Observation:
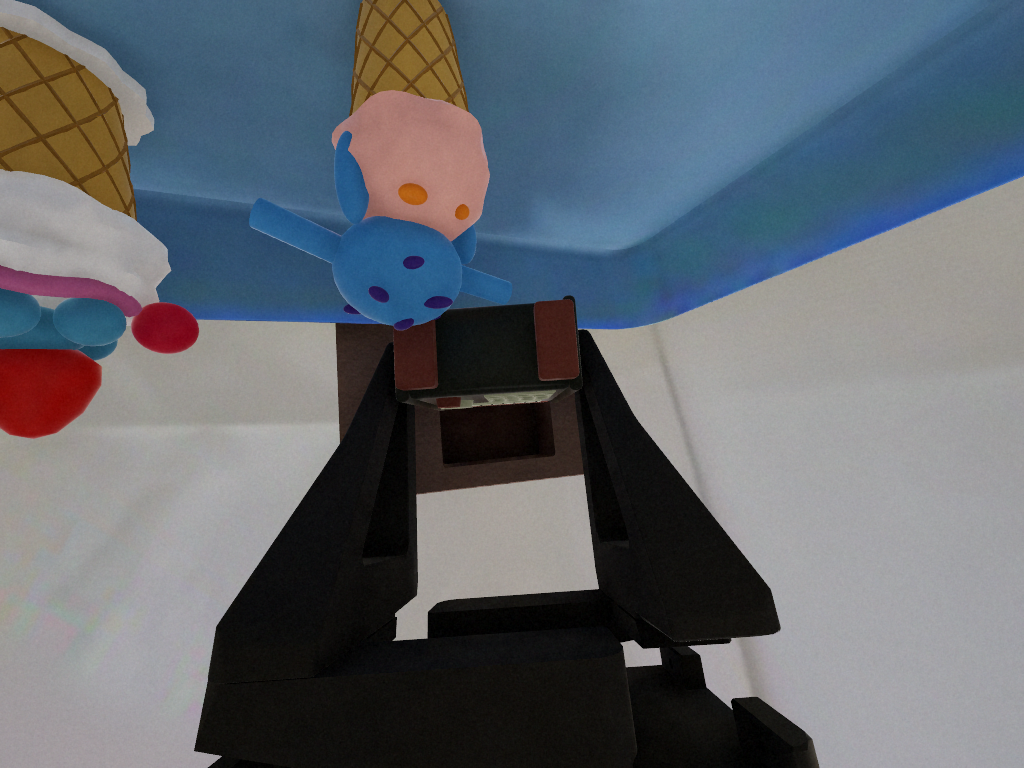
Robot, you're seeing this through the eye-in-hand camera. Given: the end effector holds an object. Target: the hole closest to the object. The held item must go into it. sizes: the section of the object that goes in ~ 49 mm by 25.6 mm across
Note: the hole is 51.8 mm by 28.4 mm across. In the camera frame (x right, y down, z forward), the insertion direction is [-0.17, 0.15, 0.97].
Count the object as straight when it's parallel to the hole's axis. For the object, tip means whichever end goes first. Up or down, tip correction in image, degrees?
Down 2°
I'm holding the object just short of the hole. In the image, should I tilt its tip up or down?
Down
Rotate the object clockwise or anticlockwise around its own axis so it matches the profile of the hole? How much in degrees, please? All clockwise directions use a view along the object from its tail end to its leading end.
Anticlockwise, 1°
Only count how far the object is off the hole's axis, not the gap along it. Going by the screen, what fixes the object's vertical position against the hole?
Bring it lower
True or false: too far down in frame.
False
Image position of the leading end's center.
(496,376)
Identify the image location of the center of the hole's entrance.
(498,430)
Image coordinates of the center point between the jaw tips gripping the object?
(489,343)
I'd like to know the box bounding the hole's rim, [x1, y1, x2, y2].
[438, 395, 555, 468]
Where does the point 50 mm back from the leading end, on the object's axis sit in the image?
(488,353)
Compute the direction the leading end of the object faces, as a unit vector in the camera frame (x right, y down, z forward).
[0.01, 0.11, 0.99]
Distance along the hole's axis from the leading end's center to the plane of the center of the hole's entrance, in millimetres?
Can't tell exactly when looking along the axis: probably 19 to 38 mm. A look from the side would settle it.
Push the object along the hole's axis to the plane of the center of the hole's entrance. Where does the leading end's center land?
(490,384)
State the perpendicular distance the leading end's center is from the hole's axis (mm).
22 mm
